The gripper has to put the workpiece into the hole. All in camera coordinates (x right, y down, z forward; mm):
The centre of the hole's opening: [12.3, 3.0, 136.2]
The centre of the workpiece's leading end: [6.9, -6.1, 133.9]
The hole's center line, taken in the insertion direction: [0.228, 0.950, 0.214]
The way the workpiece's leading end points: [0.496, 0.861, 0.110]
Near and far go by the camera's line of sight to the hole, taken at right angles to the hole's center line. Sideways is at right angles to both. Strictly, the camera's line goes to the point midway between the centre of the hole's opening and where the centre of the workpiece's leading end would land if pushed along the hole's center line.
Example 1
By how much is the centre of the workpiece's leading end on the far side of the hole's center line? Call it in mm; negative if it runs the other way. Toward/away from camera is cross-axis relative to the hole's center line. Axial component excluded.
-0.3
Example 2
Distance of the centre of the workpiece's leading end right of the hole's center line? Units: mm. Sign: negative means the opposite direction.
-3.1
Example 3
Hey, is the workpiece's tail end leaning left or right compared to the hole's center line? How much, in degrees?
Left, 17°
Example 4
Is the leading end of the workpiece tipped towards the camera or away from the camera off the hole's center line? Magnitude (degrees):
Towards, 5°
